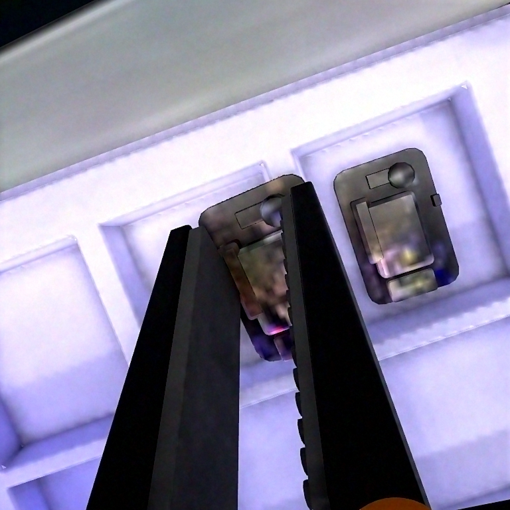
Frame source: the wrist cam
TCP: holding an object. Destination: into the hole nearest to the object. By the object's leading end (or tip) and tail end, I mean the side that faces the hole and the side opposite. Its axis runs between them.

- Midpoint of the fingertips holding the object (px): (257, 253)

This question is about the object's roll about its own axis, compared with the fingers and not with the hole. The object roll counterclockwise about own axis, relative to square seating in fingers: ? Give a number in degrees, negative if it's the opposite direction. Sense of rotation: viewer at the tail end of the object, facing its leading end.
+4
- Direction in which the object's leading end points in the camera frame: [0.12, -0.24, 0.96]

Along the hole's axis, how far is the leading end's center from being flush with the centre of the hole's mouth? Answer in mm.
Can't tell exactly from nearly end-on: about 7 to 22 mm. A side view would help.
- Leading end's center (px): (280, 270)

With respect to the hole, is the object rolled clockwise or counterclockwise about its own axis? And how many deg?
3° counterclockwise

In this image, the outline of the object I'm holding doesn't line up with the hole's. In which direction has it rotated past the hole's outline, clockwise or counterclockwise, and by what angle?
Counterclockwise, 3°.
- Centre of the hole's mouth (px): (217, 290)

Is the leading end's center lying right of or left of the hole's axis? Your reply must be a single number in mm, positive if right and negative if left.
+16.8
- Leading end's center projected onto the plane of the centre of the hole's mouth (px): (281, 260)

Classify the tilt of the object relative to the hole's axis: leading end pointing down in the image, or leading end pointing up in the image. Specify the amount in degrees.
7° up

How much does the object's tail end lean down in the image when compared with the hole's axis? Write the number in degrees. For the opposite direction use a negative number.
+7
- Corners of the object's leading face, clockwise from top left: (193, 213), (300, 167), (367, 327), (263, 364)

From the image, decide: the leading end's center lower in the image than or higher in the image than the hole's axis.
Higher

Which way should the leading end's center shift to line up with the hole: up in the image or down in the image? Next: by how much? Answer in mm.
8.3 mm down
